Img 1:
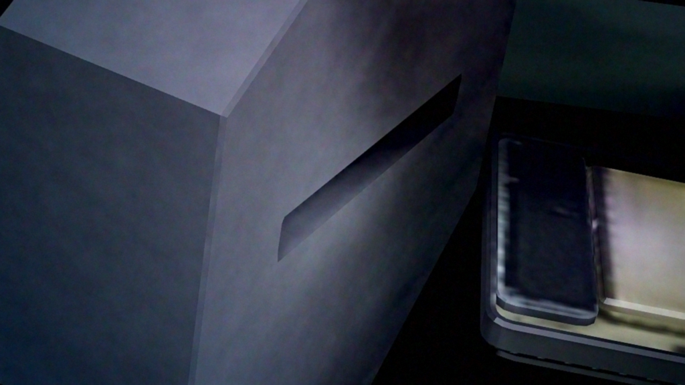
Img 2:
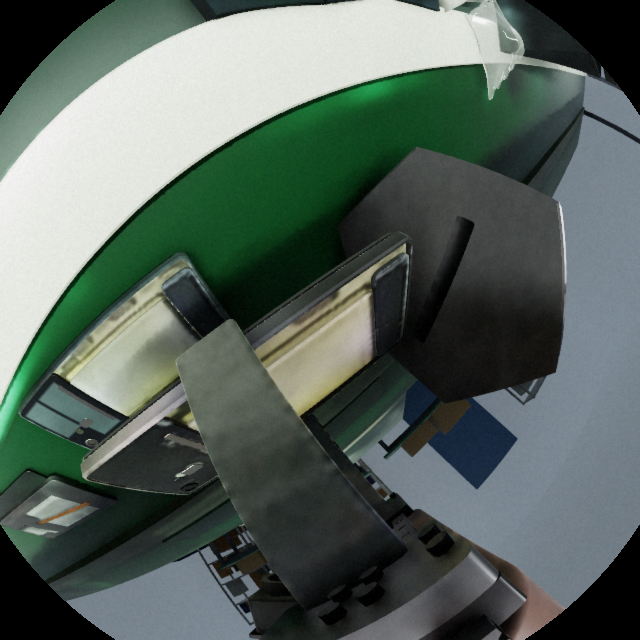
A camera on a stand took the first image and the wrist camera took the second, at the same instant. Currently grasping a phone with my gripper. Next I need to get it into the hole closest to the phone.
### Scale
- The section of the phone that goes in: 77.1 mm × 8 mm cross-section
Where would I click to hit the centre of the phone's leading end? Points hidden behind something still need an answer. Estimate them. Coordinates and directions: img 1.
(483, 231)

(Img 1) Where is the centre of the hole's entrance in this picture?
(376, 160)

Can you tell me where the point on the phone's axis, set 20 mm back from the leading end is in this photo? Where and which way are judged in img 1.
(579, 249)

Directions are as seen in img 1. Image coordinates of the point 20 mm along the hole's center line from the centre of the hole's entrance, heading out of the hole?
(462, 195)

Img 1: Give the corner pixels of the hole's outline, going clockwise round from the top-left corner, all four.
(282, 218), (462, 72), (454, 112), (275, 263)

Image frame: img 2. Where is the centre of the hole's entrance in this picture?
(440, 286)

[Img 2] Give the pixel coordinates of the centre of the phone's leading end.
(403, 293)

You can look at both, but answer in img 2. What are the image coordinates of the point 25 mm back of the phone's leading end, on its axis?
(366, 322)

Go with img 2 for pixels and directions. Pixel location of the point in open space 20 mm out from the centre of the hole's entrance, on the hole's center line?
(422, 295)

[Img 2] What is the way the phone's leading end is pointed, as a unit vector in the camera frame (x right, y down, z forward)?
[0.79, -0.58, 0.20]

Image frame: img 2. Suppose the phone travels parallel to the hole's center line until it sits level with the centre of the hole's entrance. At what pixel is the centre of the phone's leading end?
(429, 282)

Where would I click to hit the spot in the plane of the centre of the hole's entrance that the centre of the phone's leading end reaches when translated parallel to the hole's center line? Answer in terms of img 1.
(375, 186)

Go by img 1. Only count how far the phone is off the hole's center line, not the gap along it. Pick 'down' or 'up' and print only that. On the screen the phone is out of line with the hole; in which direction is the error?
down

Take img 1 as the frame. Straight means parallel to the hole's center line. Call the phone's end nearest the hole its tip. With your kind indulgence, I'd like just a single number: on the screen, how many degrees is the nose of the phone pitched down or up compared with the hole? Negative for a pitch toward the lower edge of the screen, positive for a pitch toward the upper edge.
-11.0°

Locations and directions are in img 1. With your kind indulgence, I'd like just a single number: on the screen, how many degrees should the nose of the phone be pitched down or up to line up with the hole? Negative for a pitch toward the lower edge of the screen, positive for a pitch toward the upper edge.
+11.0°

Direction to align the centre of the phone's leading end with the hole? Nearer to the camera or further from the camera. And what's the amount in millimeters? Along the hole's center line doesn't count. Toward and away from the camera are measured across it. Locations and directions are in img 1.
nearer, 5.4 mm

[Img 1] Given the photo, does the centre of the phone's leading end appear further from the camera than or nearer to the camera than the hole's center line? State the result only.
further

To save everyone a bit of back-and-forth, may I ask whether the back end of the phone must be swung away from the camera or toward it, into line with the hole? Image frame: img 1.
Toward

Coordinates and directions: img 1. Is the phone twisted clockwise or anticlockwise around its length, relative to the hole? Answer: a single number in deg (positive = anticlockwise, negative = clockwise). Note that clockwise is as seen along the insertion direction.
-1.5

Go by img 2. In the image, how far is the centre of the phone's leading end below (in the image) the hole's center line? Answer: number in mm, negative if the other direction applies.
-4.6
